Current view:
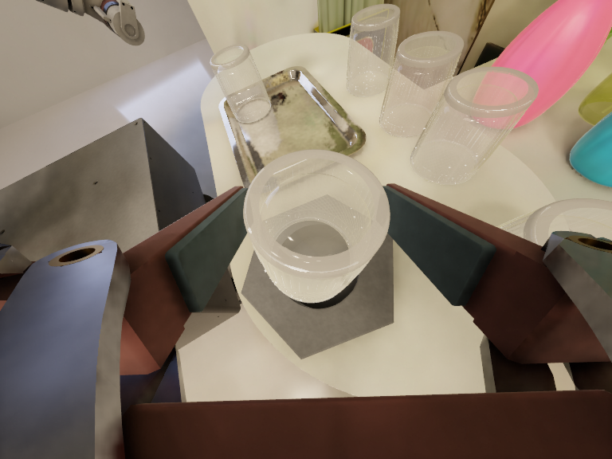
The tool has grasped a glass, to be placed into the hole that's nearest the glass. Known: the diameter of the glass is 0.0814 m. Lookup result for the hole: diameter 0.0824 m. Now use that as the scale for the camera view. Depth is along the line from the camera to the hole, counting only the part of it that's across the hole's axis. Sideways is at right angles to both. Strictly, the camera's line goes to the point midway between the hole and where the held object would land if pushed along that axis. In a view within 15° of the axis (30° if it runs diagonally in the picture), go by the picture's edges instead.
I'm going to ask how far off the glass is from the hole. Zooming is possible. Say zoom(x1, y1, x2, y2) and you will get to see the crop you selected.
zoom(200, 150, 400, 350)
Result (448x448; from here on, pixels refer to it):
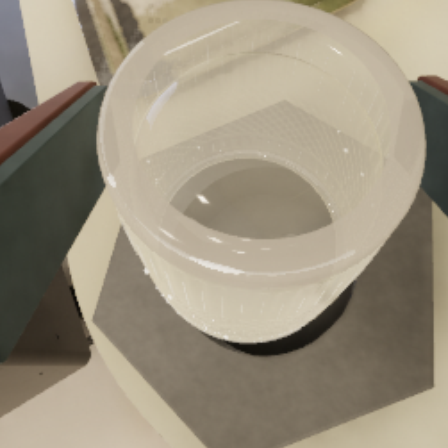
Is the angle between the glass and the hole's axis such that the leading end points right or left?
Left
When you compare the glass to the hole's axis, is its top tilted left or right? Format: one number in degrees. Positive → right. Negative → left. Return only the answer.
9.5
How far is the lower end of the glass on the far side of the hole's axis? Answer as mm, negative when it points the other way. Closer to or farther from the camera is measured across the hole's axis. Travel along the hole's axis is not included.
5.1
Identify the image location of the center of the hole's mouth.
(260, 252)
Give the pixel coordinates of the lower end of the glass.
(247, 238)
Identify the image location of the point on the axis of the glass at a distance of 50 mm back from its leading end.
(252, 192)
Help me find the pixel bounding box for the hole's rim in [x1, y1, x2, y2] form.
[169, 166, 359, 355]
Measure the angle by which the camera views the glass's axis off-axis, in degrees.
16.0°
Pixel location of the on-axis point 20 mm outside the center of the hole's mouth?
(253, 239)
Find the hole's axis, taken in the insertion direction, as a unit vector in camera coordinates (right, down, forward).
[0.18, 0.41, 0.89]
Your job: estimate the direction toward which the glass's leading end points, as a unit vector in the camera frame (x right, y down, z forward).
[-0.01, 0.41, 0.91]
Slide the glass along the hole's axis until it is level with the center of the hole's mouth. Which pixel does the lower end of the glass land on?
(251, 244)
